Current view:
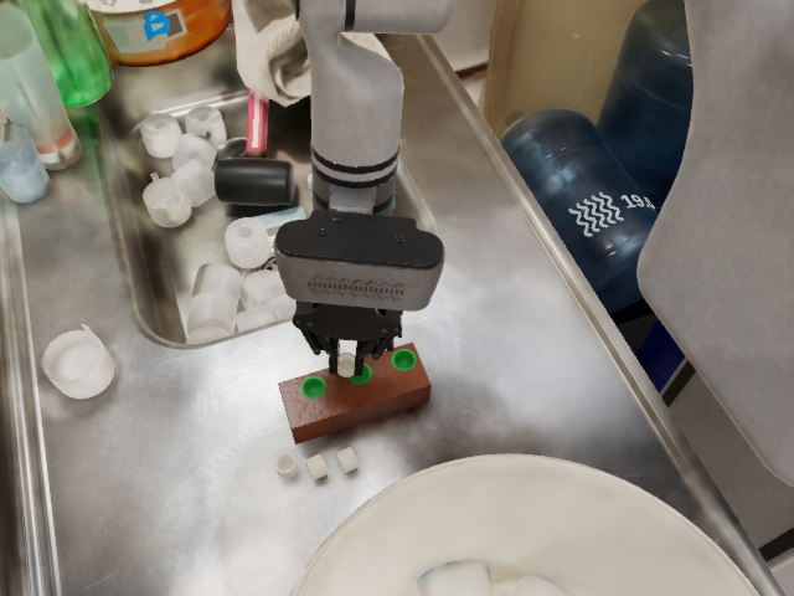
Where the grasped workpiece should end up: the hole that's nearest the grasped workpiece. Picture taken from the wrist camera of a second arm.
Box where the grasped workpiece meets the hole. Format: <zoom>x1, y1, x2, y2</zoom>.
<zoom>280, 300, 410, 430</zoom>
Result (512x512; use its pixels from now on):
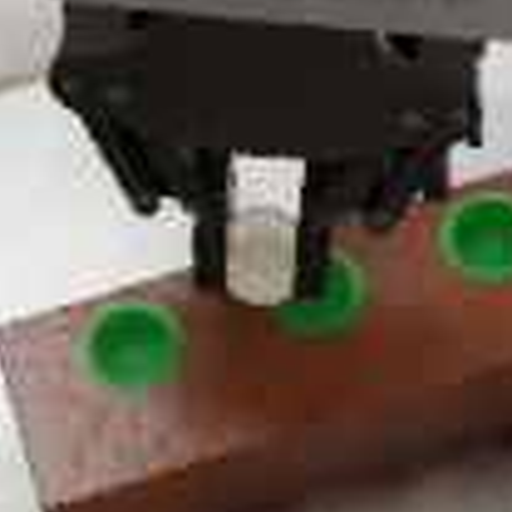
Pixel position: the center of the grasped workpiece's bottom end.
(262, 266)
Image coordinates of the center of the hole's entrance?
(313, 289)
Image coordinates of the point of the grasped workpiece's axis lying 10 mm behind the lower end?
(262, 251)
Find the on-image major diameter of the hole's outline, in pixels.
85 px
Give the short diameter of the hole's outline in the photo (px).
75 px
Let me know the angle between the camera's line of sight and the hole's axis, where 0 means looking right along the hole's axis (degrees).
28°
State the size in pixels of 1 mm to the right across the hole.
4.4
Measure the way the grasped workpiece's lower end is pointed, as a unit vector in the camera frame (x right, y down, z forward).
[-0.06, 0.42, 0.91]
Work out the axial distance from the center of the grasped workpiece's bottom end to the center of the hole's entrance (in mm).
10.4 mm
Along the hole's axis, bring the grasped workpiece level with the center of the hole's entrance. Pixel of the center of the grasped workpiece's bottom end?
(265, 288)
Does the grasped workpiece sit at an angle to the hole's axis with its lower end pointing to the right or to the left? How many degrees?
left, 2°
